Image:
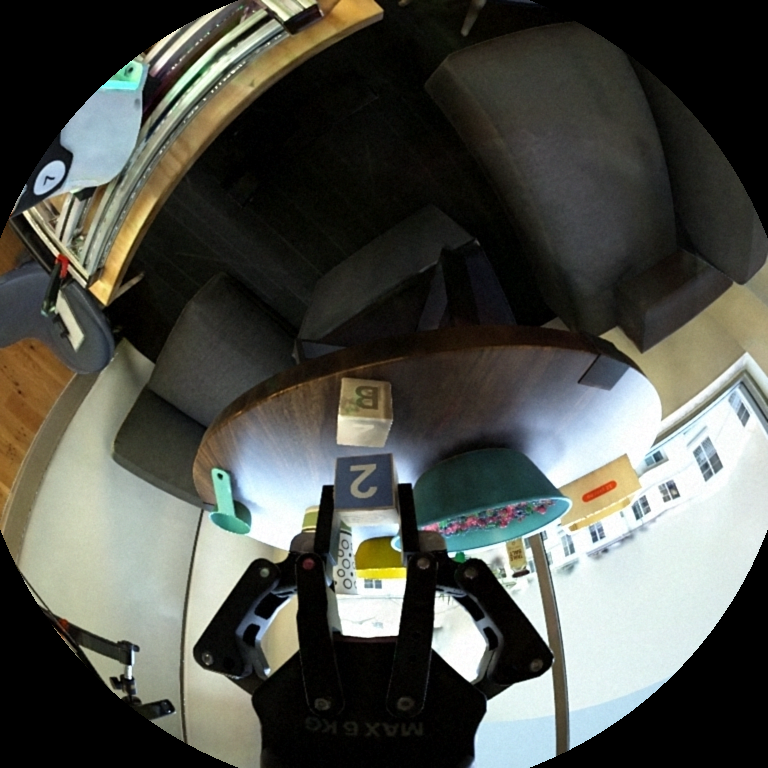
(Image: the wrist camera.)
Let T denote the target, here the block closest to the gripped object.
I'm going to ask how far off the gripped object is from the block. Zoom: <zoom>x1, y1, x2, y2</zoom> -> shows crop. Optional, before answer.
<zoom>280, 340, 470, 530</zoom>
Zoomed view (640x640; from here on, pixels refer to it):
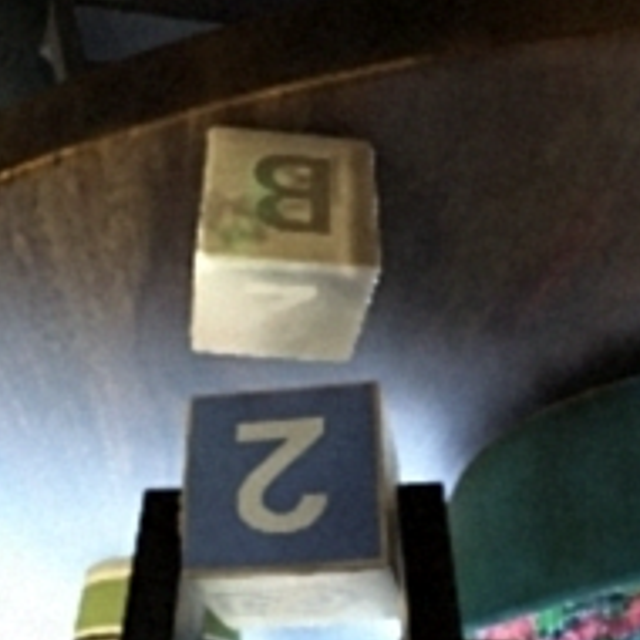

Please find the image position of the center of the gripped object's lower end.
[299, 429]

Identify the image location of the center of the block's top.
[279, 314]

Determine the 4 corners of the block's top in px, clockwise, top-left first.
[196, 254], [382, 269], [350, 364], [189, 353]

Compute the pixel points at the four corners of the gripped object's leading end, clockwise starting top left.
[185, 392], [380, 375], [399, 458], [232, 472]

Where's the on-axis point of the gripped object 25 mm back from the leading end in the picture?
[300, 575]

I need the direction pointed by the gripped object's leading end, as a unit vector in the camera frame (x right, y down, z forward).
[-0.03, -0.72, 0.69]

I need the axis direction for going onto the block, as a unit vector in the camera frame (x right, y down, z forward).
[-0.04, -0.72, 0.70]

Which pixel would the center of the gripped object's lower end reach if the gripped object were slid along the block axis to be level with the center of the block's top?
[298, 326]

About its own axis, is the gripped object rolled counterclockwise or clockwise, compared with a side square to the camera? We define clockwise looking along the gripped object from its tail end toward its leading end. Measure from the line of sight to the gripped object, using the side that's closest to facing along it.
counterclockwise

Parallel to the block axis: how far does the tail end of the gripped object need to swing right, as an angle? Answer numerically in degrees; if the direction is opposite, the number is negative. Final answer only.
0

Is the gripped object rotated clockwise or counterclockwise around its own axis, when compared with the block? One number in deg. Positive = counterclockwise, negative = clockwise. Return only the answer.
18

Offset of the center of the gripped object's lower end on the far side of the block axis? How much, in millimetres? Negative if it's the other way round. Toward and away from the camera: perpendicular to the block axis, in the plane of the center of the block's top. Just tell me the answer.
3.7

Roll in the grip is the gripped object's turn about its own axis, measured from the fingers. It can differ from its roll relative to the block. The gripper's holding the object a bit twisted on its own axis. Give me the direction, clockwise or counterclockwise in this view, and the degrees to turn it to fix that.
Clockwise, 6°

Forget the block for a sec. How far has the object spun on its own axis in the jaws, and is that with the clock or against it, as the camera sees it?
6 degrees against the clock
